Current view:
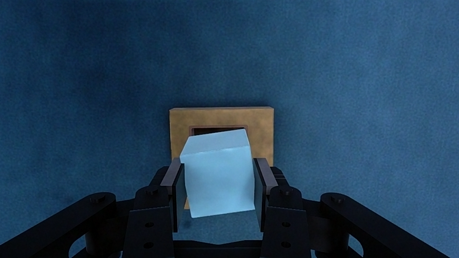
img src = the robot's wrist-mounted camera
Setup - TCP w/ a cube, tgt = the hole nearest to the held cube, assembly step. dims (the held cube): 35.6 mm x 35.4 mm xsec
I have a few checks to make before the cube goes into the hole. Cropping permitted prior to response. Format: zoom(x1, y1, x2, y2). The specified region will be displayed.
zoom(160, 90, 270, 200)
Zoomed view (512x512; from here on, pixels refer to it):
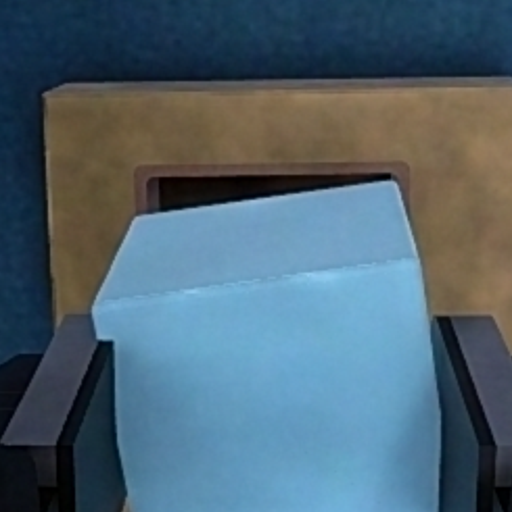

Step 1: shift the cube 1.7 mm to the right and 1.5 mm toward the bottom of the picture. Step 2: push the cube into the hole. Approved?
No. That move goes the wrong way. Swing the cube's back end 5° toward the top of the picture, pivoting on its leading end. Roll it 7° clockwise, as seen from its back end. Shift the cube 1.7 mm to the left and 1.5 mm toward the bottom of the picture. Then slide it straight in.

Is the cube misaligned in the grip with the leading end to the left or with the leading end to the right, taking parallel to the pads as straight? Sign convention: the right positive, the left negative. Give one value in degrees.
1

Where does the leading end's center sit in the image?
(284, 319)

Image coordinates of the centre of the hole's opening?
(274, 296)

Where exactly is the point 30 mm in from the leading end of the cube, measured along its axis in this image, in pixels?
(280, 409)

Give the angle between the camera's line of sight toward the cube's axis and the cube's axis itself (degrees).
20°

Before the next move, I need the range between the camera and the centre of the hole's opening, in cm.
19.8 cm

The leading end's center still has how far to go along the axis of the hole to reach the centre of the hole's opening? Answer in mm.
Hard to tell when looking along the axis: roughly 15 to 36 mm. A side view would help.

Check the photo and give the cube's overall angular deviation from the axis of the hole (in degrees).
5°
